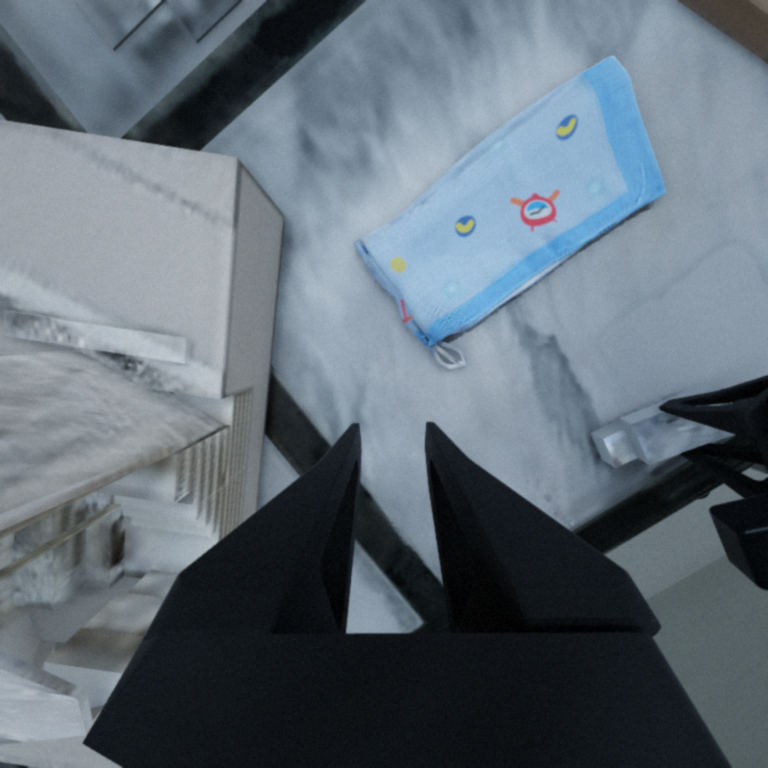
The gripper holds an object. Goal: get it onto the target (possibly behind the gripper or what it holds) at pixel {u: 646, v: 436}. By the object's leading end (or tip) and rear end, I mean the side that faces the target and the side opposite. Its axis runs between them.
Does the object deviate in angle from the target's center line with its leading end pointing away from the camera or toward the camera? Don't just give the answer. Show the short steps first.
If it were straight, the object would be seen about 46° from end-on
It's seen about 41° from end-on
Its rear end leans 46 - 41 = 5° toward the camera, so its leading end points away from the camera
Answer: Away
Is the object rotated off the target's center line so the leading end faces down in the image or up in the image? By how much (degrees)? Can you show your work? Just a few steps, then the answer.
Leading end at [669, 421]
10 mm back along its center line: [678, 425]
If it were straight, that would be at [679, 424]
The difference has a component of 1.0 px down in the image
At about 1.09 px/mm, that's 1.0 / 1.09 = 0.9 mm
Its rear end leans asin(0.9 / 10) = 5° that way, so its leading end points up in the image
Answer: Up, 5°
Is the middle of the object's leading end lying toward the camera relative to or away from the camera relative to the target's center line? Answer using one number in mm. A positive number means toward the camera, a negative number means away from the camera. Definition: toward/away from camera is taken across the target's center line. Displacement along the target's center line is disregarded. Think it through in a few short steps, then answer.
Leading end at [669, 421], target at [646, 436]
Gap along the axis ≈ 7.7 mm
Pushed straight on, it lands at [661, 419]
Its miss has a component of 7.1 px away from the camera
Scale that way ≈ 0.97 px/mm
Offset = 7.1 / 0.97 = 7.3 mm
Answer: -7.3
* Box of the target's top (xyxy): [602, 403, 689, 468]
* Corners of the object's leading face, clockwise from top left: [619, 418], [705, 384], [721, 425], [635, 456]
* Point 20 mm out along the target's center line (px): [665, 443]
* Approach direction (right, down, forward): [0.02, -0.15, 0.99]
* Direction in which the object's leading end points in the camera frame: [0.13, -0.20, 0.97]
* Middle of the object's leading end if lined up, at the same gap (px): [653, 438]
